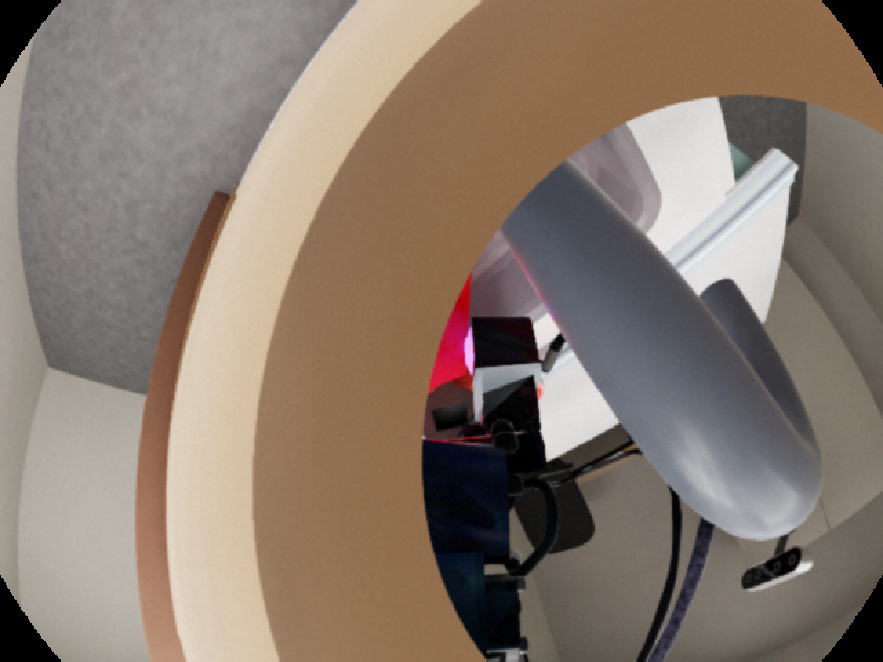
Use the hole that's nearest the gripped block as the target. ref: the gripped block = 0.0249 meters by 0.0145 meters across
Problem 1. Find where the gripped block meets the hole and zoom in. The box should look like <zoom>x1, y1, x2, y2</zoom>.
<zoom>390, 310, 530, 450</zoom>
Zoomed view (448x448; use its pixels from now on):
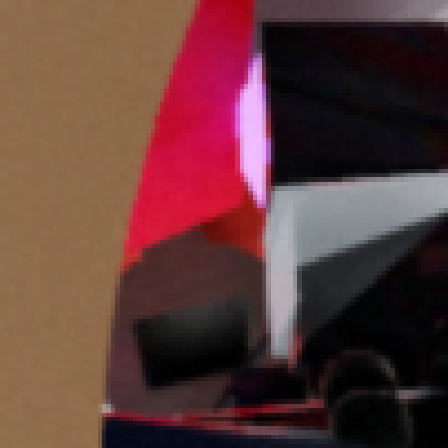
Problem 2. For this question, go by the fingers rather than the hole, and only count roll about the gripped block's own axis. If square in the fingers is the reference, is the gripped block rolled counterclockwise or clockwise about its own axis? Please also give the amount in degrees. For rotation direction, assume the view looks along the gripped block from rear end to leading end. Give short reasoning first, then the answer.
Across its leading end, its midline runs from (94, 228) to (226, 172)
Square in the fingers, that would run from (88, 202) to (233, 198)
So it's rolled about 24° counterclockwise
So: counterclockwise, 24°
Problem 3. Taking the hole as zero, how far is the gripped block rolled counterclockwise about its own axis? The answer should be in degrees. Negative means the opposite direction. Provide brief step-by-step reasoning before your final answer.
Across its leading end, its midline runs from (94, 228) to (226, 172)
Matched to the hole, that would run from (89, 216) to (231, 184)
So it's rolled about 12° counterclockwise
So: 12
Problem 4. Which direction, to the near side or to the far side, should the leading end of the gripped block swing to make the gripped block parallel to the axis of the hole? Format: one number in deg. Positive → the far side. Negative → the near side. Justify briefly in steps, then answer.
If it were straight, the gripped block would be seen about 29° from end-on
It's seen about 28° from end-on
Its rear end leans 29 - 28 = 1° to the near side, so its leading end points to the far side
So: -1
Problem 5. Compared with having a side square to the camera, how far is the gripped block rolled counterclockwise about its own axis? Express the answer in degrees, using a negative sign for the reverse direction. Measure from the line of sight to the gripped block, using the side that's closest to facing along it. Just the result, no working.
21
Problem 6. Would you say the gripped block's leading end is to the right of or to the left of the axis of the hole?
left
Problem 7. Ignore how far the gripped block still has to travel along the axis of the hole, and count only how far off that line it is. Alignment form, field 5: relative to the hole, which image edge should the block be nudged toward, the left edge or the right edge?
Right edge
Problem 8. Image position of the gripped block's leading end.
(160, 200)
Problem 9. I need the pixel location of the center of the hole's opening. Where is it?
(199, 341)
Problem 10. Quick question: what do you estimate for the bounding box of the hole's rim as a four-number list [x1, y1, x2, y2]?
[131, 293, 269, 390]
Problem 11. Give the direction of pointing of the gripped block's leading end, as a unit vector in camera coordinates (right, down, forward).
[0.03, 0.57, 0.82]
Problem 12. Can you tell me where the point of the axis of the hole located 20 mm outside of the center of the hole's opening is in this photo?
(197, 307)
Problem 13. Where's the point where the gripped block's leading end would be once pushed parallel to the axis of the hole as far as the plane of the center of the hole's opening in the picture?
(177, 341)
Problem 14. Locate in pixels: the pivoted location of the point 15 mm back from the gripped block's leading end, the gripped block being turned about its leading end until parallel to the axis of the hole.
(155, 155)
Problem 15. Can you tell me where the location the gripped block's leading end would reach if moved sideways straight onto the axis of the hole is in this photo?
(189, 199)
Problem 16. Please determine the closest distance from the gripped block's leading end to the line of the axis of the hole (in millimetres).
4.9 mm
